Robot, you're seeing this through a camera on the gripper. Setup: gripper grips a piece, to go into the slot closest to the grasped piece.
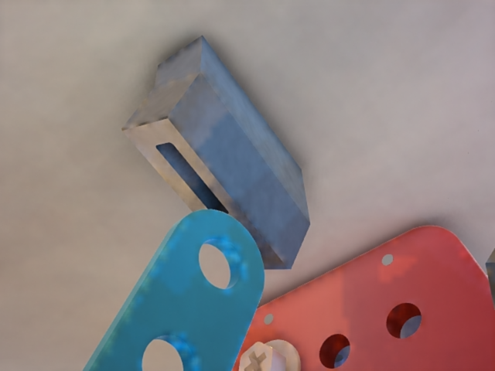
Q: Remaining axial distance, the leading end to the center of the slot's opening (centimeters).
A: 0.74 cm

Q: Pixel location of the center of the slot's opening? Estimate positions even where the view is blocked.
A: [193, 180]

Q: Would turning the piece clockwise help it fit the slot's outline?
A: Yes.

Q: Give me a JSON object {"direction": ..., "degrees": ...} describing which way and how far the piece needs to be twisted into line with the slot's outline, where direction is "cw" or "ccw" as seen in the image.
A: {"direction": "cw", "degrees": 16}

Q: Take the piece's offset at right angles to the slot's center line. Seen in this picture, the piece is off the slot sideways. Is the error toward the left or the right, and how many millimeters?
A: Toward the right, 18.9 mm

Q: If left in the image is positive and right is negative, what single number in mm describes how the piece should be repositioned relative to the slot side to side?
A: +18.9 mm

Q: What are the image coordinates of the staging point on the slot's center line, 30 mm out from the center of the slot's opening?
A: [147, 253]

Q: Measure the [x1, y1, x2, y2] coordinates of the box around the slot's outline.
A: [154, 141, 230, 215]

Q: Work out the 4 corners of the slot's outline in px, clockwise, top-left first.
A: [154, 145], [171, 141], [230, 213], [213, 215]

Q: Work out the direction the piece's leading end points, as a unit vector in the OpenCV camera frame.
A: [0.33, -0.64, 0.69]

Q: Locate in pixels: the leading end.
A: [235, 225]

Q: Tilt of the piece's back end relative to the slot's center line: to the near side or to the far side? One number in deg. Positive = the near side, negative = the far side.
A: +9

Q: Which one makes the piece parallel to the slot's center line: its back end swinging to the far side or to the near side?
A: far side

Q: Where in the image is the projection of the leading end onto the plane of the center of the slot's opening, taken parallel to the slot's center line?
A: [244, 208]
